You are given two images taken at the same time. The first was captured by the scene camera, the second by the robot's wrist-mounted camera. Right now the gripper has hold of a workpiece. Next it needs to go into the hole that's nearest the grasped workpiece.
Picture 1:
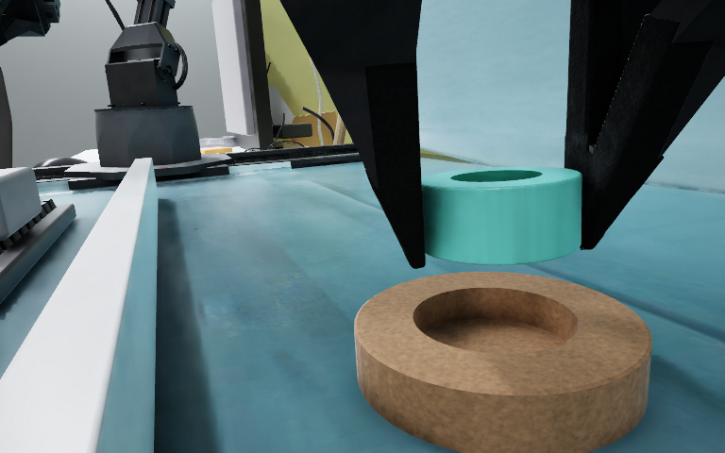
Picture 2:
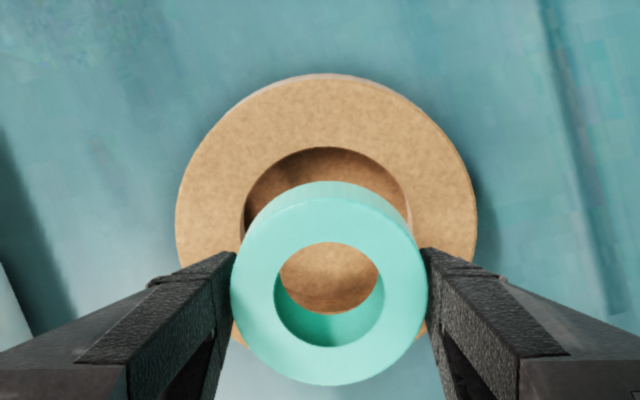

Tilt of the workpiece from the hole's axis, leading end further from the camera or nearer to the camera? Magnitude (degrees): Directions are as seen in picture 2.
further, 1.4 deg

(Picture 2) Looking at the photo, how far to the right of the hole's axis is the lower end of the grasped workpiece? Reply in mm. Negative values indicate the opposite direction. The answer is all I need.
+0.3

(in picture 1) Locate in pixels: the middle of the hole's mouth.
[492, 315]

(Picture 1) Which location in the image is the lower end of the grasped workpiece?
[496, 243]

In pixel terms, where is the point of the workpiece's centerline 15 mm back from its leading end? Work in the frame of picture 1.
[495, 190]

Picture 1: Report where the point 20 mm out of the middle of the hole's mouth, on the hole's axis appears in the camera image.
[492, 250]

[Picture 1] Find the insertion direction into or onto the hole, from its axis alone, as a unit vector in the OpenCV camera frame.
[0.06, 0.97, 0.23]

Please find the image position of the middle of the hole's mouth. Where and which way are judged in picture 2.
[326, 231]

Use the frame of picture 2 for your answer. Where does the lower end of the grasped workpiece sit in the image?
[329, 267]

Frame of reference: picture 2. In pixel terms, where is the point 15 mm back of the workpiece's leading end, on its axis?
[328, 289]

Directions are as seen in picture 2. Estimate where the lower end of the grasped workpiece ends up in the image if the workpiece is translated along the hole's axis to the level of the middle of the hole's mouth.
[327, 239]

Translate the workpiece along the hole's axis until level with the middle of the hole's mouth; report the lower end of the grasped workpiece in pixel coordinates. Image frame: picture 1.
[496, 318]

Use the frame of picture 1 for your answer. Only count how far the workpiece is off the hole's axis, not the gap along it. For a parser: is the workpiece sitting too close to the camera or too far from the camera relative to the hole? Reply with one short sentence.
It is too close to the camera.

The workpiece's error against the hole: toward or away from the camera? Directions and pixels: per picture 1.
Toward
